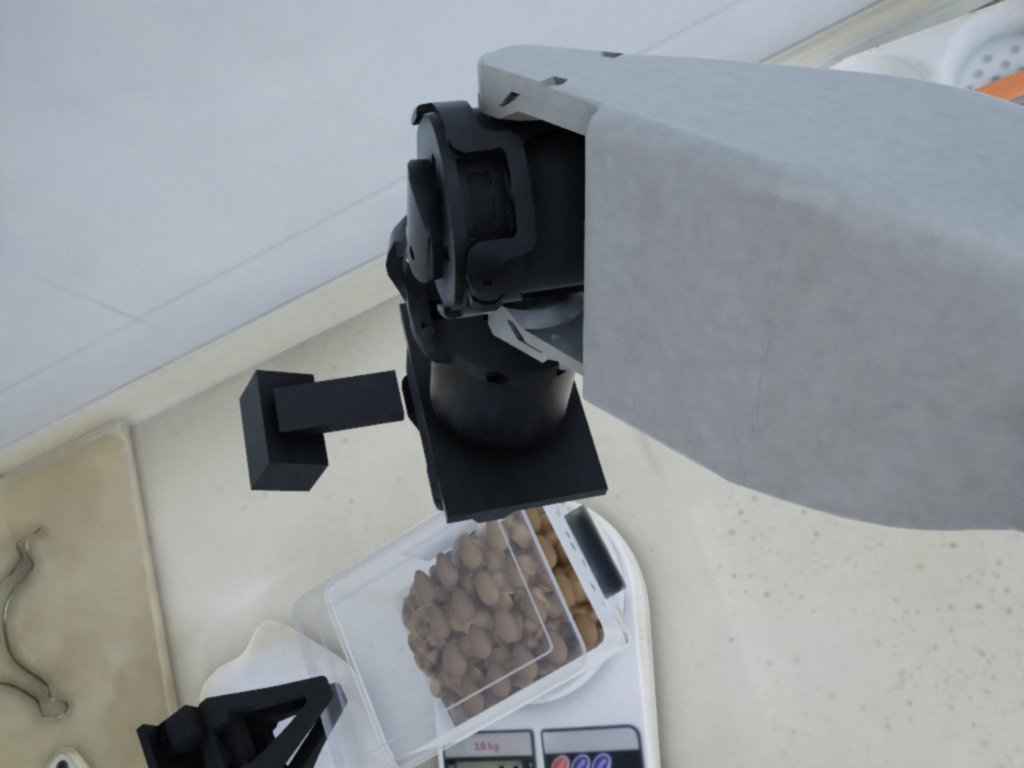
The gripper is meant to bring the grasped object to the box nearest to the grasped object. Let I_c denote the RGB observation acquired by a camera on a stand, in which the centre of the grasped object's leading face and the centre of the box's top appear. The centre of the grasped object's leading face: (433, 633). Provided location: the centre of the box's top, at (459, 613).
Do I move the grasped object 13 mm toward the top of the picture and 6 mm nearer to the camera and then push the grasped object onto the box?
No. Swing the grasped object's tail end 8.8° toward the bottom of the picture and 2.3° nearer to the camera, pivoting on its leading end. Then make that move, and guide it straight on.
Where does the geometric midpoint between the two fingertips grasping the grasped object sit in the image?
(336, 688)
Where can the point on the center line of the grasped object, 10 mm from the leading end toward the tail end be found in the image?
(425, 630)
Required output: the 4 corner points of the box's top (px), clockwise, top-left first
(323, 588), (524, 463), (613, 641), (393, 766)
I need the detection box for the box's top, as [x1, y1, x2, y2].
[323, 463, 613, 766]
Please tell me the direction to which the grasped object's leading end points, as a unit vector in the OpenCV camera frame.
[0.41, 0.38, 0.83]
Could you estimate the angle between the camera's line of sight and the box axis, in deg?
25.7
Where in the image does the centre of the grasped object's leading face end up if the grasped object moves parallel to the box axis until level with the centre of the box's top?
(449, 634)
